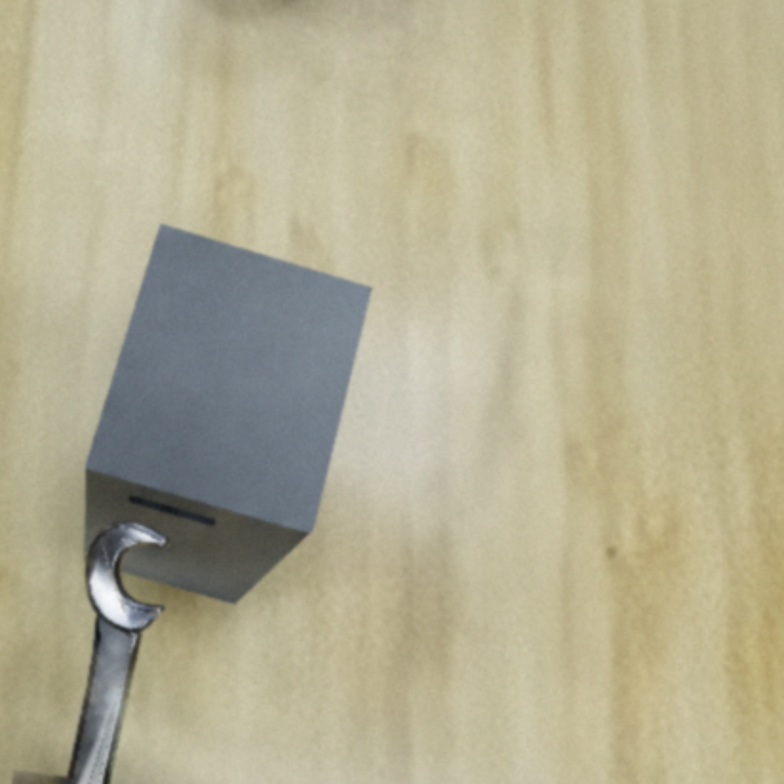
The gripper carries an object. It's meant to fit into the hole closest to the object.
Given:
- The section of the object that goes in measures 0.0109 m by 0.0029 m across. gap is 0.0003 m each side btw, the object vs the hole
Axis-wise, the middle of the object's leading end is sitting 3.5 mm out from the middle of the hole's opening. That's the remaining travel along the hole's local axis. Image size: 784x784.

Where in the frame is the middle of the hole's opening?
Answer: (172, 510)
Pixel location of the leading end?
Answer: (140, 522)
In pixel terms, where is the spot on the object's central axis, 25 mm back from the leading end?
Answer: (97, 722)
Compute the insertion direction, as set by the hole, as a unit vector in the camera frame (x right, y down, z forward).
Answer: [0.26, -0.93, 0.25]
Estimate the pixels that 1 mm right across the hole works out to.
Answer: 7.9
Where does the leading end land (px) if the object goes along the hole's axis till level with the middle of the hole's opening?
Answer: (147, 496)
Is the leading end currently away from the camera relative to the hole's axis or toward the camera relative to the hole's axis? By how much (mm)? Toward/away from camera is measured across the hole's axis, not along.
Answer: Toward, 3.4 mm
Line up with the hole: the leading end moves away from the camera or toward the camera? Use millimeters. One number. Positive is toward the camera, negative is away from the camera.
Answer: -3.4
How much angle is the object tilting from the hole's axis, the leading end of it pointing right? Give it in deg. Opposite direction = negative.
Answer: -4
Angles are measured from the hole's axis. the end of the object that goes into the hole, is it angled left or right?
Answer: left
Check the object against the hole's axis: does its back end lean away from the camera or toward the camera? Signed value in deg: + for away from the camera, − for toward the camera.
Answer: 15
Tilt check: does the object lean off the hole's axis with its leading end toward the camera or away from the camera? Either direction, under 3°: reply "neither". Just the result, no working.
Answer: Toward
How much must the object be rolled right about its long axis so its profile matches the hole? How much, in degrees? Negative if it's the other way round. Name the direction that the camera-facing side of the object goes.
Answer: 9
